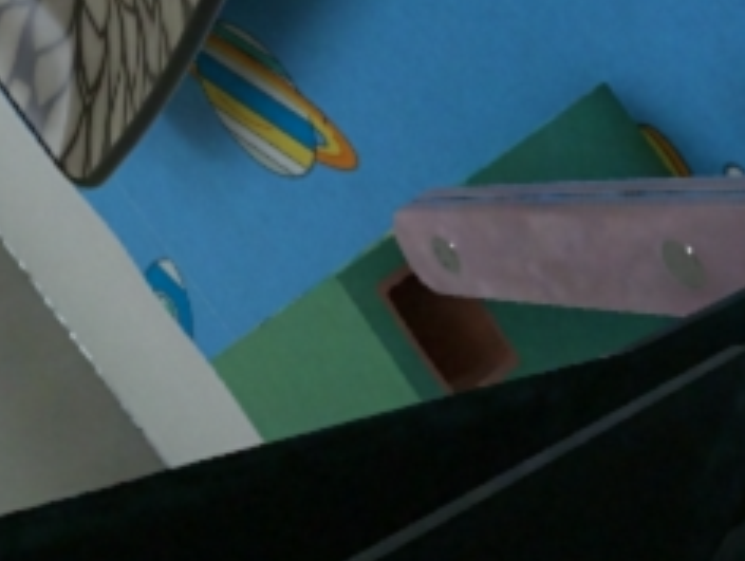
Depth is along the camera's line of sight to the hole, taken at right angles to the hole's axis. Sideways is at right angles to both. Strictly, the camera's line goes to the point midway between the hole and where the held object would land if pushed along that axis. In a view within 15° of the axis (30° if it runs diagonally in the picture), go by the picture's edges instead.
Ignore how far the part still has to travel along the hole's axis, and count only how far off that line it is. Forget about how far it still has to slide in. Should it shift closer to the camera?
No

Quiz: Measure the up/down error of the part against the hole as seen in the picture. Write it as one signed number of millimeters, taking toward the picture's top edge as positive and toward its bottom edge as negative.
+11.6 mm

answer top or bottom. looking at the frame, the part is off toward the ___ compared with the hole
top

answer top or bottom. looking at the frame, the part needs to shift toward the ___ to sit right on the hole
bottom

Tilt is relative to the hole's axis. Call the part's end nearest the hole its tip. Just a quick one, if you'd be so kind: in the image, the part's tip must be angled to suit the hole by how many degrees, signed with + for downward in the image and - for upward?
+16°
